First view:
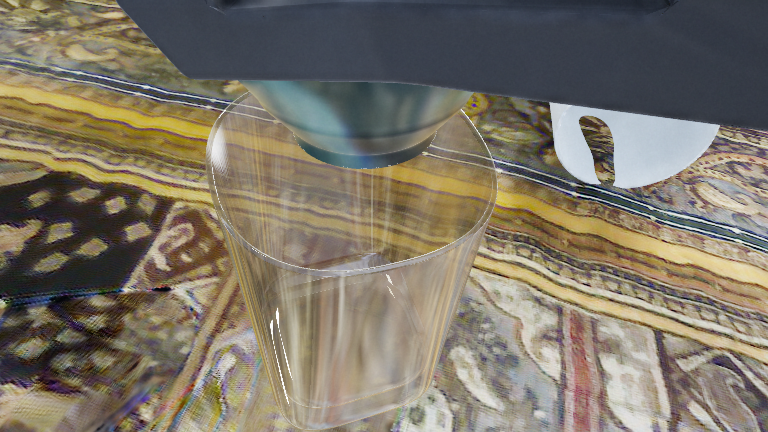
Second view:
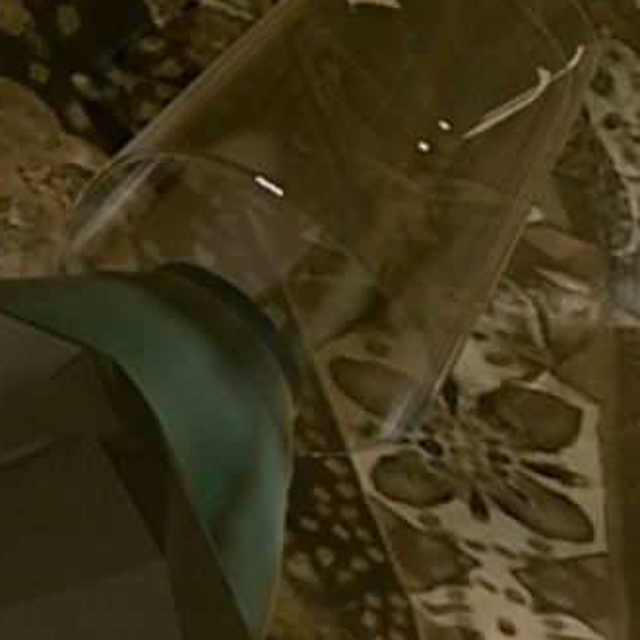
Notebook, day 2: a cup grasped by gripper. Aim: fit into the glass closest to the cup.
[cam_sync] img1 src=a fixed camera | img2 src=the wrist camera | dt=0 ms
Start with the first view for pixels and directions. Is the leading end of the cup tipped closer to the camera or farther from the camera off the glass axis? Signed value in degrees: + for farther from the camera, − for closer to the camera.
-7.2
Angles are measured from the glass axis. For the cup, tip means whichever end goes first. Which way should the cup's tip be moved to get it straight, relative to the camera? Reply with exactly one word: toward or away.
away
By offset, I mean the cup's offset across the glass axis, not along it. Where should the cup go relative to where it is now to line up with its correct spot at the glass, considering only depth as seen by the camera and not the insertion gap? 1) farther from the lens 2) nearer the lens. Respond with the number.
2
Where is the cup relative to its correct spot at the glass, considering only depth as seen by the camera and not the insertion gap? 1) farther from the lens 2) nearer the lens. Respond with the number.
1
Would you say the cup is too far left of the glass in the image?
No
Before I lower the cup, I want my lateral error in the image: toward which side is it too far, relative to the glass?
The right.
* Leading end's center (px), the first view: (365, 125)
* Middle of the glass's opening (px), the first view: (352, 154)
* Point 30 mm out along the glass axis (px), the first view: (356, 43)
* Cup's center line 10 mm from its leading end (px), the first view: (364, 86)
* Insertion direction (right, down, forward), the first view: [-0.07, 0.64, 0.77]
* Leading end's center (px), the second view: (220, 346)
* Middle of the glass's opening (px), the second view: (237, 320)
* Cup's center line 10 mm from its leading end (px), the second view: (180, 385)
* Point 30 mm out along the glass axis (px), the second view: (137, 454)
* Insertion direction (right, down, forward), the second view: [0.57, -0.70, 0.43]
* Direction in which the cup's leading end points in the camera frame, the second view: [0.68, -0.60, 0.42]
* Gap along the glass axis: 7.8 mm
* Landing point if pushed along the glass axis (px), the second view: (244, 312)
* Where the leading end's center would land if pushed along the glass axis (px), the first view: (363, 150)
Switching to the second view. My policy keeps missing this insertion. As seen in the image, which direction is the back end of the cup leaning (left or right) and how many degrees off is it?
Left, 8.1 degrees
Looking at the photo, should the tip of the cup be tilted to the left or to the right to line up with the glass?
To the left.
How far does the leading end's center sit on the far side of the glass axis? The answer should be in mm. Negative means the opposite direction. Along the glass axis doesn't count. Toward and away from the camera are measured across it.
-3.1
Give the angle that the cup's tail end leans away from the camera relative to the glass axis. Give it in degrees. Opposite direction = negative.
-0.9
